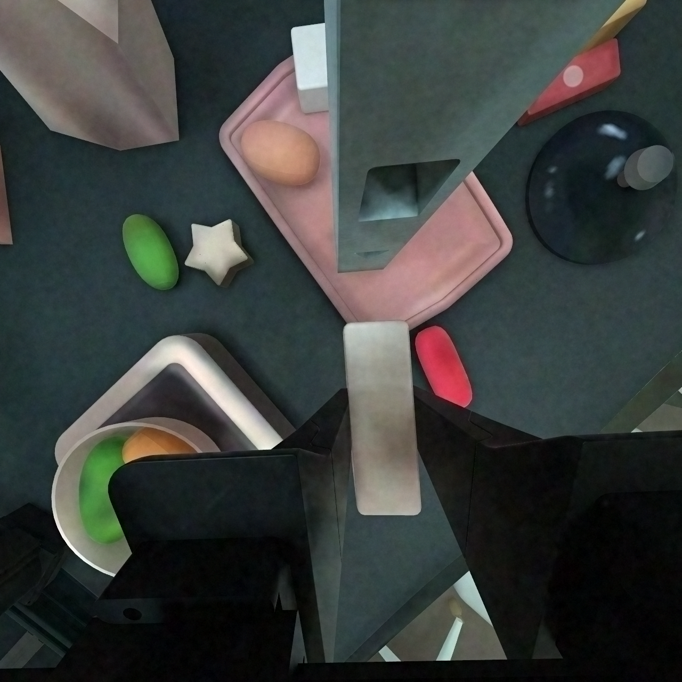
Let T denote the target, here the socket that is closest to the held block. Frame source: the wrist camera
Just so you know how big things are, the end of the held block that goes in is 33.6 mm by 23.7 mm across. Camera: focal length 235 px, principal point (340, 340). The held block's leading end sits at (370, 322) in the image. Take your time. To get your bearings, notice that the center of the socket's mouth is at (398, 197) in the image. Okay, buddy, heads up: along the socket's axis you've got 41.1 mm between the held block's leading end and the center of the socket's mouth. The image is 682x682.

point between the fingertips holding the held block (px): (371, 398)
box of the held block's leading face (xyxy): [343, 318, 407, 325]
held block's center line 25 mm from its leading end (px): (373, 381)
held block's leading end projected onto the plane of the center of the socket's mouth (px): (362, 221)
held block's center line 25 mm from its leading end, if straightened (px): (374, 380)

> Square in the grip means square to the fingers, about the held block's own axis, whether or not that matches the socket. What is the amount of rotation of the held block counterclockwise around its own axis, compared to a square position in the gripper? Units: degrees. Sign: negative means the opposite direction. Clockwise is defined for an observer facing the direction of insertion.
-2

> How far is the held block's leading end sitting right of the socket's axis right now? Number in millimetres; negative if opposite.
-13.5

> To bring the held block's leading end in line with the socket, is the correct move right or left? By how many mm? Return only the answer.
right, 13.5 mm

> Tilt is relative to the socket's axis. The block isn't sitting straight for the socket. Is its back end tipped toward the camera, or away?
Toward

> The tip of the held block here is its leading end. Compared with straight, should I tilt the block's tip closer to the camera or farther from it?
Closer to the camera.

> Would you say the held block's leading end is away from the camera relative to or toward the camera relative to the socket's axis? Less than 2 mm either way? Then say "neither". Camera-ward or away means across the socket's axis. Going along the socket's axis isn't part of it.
away

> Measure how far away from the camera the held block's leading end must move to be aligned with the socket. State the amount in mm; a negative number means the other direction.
-15.2

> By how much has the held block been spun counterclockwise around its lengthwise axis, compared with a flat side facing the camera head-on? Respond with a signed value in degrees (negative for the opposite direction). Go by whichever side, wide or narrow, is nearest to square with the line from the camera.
-7

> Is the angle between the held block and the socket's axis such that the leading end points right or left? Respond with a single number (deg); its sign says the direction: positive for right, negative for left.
0

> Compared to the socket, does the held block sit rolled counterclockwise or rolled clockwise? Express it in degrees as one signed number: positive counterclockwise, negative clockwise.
+1
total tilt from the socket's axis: 3°
